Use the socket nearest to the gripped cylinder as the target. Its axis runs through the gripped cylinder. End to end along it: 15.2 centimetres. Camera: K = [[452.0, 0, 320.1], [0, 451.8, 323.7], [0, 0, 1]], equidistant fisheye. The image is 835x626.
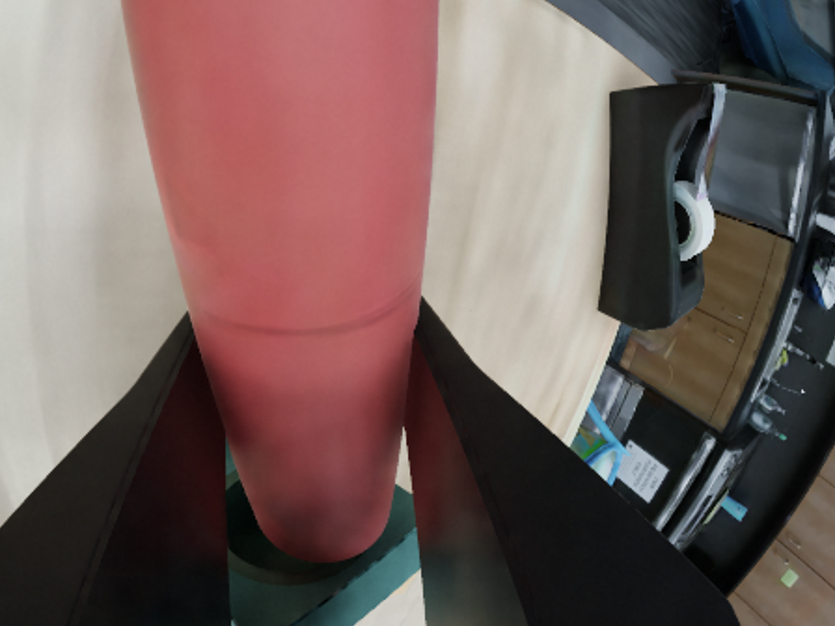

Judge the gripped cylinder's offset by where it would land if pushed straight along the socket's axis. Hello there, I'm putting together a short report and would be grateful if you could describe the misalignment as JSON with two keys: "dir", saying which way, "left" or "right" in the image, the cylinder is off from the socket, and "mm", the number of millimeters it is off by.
{"dir": "right", "mm": 10.5}

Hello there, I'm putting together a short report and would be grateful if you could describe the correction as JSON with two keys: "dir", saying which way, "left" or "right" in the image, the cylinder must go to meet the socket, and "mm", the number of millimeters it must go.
{"dir": "left", "mm": 10.5}

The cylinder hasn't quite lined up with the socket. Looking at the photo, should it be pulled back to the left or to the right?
It should be pulled back to the left.

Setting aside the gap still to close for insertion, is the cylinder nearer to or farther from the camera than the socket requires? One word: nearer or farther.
nearer

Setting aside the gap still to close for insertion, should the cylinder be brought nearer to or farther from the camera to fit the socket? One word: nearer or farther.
farther

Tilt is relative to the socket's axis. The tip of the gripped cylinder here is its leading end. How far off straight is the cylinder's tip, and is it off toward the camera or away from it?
13°, away from the camera
